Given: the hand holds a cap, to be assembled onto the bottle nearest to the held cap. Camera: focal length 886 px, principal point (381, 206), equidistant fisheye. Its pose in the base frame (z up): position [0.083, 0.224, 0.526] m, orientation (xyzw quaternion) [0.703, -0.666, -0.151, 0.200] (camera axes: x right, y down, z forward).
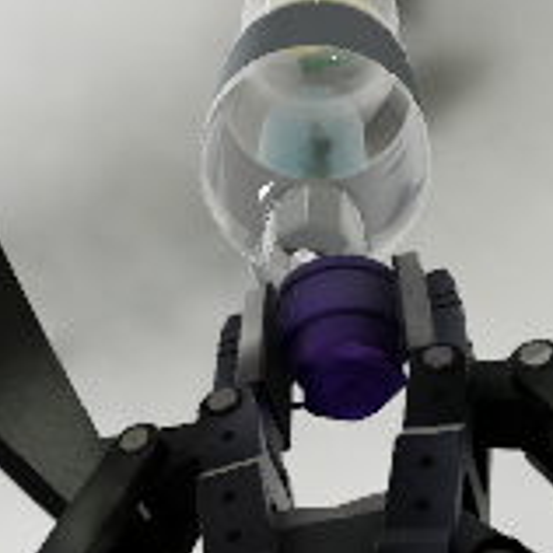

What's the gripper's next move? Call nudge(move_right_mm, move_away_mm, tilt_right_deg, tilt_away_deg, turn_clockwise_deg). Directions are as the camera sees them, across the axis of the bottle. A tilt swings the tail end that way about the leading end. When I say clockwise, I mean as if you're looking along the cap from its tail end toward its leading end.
nudge(-6.9, -1.6, -3, -11, 0)
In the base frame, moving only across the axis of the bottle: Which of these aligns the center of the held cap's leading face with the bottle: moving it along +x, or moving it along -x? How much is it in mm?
1.3 mm +x
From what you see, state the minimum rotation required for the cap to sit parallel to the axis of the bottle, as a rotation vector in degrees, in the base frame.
[-4, 11, 0]
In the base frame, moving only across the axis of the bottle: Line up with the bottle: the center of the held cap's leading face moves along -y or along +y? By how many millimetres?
6.9 mm +y
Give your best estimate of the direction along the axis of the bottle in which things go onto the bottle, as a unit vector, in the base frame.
[0.00, 0.00, -1.00]
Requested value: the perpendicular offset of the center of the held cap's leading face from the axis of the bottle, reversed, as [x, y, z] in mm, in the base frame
[1.3, 6.9, 0.0]
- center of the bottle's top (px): (313, 266)
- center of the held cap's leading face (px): (340, 301)
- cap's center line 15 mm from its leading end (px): (345, 347)
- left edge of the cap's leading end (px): (274, 303)
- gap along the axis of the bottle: 13.1 mm
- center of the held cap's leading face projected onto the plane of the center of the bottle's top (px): (340, 271)
